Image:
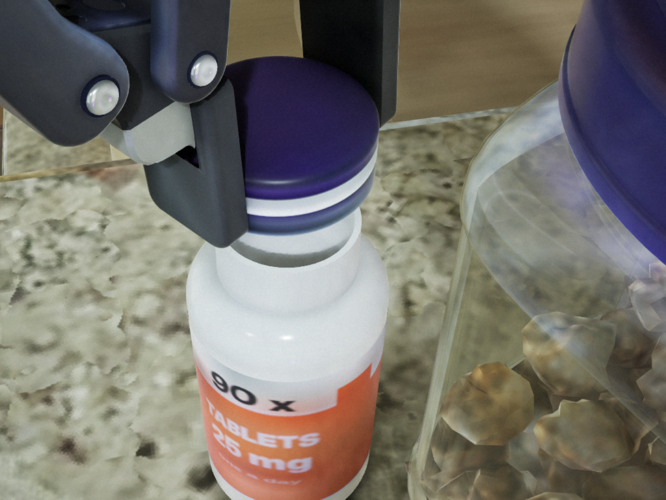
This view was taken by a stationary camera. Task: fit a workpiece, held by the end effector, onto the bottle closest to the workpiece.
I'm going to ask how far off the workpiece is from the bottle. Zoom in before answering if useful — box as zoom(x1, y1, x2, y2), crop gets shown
zoom(120, 40, 440, 360)
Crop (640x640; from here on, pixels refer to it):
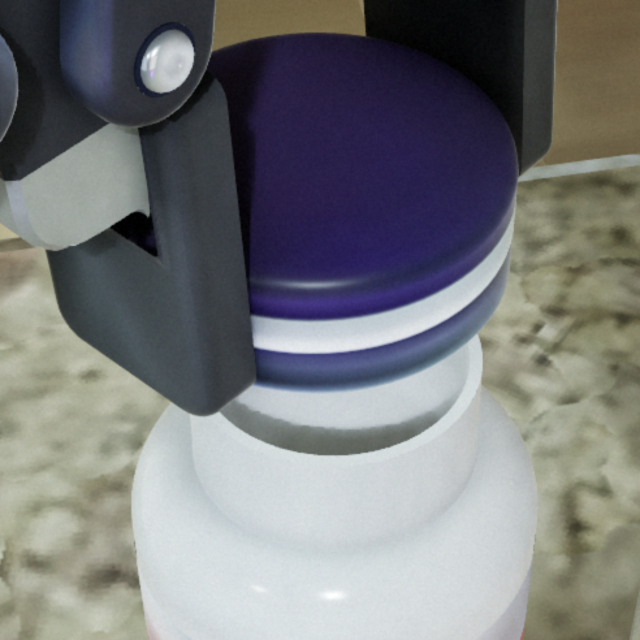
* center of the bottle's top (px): (334, 354)
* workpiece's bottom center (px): (318, 257)
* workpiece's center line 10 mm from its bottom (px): (316, 182)
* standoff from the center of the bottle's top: 19 mm
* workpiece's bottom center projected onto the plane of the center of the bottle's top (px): (321, 384)

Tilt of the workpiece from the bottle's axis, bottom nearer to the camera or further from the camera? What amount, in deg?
further, 1 degree

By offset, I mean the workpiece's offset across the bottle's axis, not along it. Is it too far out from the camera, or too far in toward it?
Too far in toward the camera, 5 mm.

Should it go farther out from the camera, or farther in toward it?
Farther out from the camera, 5 mm.
